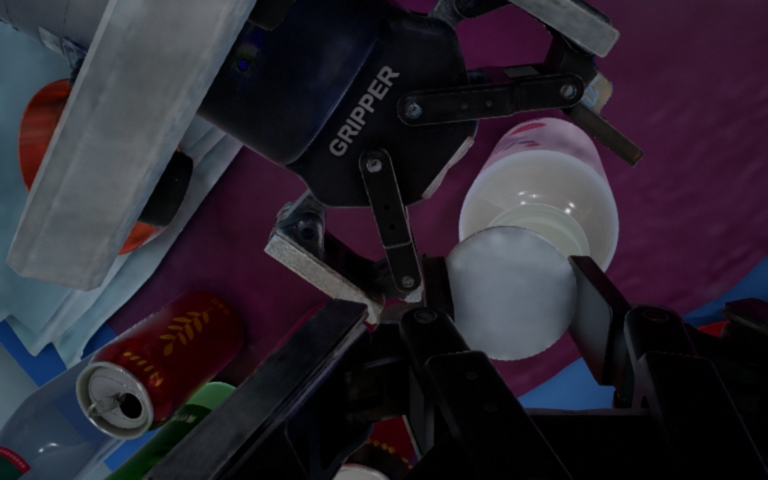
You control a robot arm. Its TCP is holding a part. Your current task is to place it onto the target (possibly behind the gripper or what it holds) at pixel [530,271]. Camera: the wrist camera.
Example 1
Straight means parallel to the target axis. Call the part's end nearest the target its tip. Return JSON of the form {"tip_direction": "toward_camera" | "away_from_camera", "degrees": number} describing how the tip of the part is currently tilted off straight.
{"tip_direction": "away_from_camera", "degrees": 7}
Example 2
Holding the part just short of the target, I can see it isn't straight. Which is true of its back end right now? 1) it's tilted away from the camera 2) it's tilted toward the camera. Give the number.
2
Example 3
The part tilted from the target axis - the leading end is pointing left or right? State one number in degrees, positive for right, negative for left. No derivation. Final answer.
-11
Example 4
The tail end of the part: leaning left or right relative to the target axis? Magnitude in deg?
right, 11 degrees
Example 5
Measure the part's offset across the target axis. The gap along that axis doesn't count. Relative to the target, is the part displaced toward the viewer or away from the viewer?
Toward the viewer
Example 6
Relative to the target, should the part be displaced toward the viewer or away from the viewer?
Away from the viewer
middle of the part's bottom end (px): (503,287)
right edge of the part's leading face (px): (568,292)
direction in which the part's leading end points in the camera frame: [0.06, -0.21, 0.97]
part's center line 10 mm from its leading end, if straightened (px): (500,300)
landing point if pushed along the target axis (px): (508,261)
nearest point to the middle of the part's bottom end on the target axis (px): (529,299)
